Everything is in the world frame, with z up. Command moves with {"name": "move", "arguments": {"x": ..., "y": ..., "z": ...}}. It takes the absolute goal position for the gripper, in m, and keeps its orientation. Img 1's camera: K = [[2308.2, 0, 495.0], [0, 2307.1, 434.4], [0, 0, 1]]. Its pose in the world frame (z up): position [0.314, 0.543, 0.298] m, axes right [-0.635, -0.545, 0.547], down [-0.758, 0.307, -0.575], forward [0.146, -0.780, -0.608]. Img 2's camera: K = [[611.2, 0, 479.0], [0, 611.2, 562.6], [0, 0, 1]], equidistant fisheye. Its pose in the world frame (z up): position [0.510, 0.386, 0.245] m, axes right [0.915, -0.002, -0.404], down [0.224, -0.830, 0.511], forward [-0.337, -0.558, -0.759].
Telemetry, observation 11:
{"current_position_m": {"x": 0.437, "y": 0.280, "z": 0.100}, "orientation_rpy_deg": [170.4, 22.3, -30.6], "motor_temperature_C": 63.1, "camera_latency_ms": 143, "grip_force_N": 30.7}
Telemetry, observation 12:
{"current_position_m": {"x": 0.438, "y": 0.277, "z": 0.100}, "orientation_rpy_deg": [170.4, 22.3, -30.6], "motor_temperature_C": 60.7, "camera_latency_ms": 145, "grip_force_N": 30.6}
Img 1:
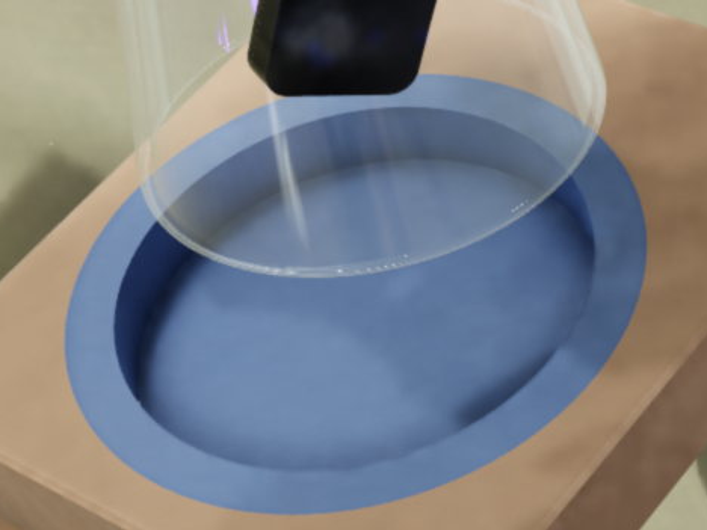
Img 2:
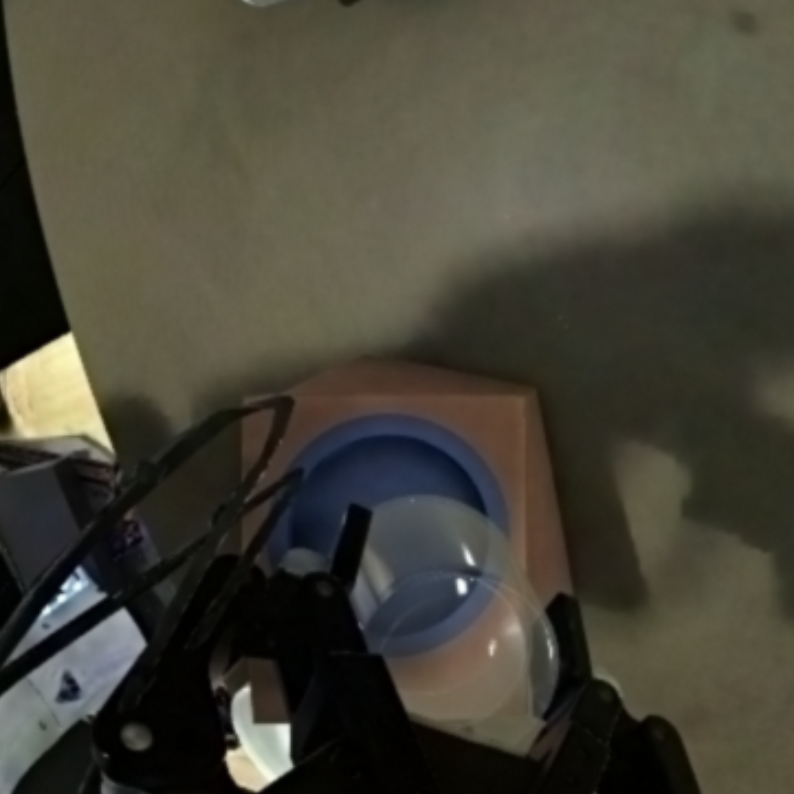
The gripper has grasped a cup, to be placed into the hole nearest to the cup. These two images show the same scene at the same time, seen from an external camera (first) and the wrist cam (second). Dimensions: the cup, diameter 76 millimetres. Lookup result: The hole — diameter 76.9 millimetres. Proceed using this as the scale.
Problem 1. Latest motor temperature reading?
60.7 C
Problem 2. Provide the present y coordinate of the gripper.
0.277
